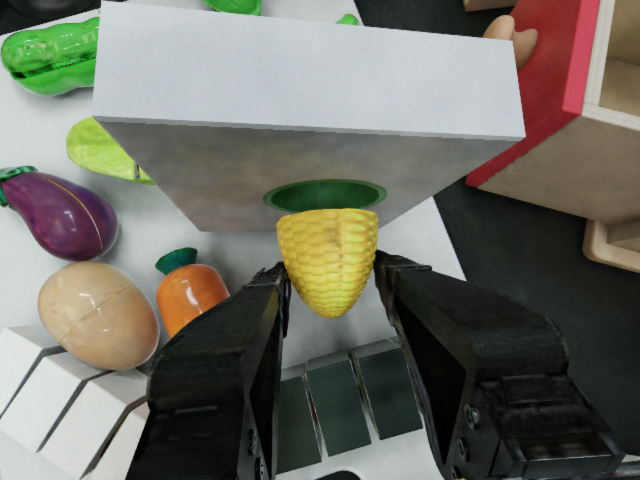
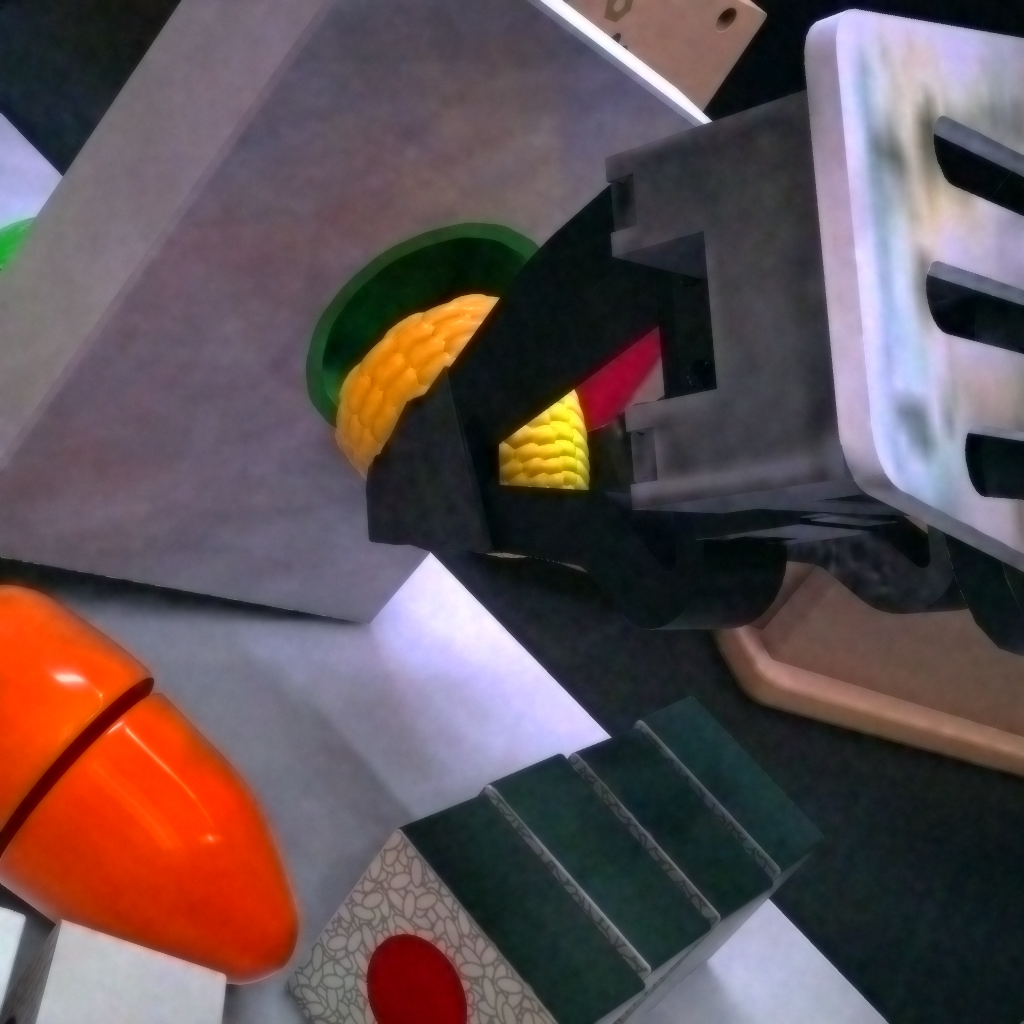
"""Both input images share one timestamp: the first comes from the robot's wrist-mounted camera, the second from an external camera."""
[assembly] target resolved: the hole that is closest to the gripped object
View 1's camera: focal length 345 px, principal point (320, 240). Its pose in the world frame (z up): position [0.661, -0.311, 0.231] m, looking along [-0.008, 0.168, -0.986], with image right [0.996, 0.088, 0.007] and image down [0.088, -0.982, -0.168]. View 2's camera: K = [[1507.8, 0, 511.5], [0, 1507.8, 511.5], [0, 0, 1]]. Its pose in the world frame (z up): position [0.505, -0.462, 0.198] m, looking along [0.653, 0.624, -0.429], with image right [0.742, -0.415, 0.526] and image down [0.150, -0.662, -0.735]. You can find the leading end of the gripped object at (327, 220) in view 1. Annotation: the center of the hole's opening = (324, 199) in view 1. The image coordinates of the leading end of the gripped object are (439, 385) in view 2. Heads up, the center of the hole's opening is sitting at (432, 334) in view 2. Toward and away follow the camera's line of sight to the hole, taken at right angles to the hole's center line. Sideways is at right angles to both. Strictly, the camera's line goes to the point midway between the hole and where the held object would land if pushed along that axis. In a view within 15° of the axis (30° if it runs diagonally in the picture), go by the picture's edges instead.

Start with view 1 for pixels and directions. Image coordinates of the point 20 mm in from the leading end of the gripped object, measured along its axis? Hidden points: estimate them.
(329, 270)

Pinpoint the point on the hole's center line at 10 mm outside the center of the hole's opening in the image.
(325, 224)

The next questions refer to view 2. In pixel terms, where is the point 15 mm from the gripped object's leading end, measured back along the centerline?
(483, 441)

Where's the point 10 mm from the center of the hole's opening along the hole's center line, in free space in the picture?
(459, 370)

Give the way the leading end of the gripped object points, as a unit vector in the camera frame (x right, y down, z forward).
[-0.51, -0.68, 0.53]

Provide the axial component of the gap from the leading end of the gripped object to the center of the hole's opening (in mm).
7

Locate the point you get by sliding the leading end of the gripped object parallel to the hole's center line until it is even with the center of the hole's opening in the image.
(419, 359)

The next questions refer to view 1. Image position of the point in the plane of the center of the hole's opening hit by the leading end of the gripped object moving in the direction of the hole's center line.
(326, 203)

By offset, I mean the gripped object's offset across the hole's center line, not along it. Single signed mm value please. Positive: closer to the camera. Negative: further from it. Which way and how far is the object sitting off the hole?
-5

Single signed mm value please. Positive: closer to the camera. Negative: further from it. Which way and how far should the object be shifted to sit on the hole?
5

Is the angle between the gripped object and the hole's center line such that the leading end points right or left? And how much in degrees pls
1° left

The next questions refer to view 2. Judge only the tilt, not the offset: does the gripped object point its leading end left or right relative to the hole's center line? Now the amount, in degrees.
1° left
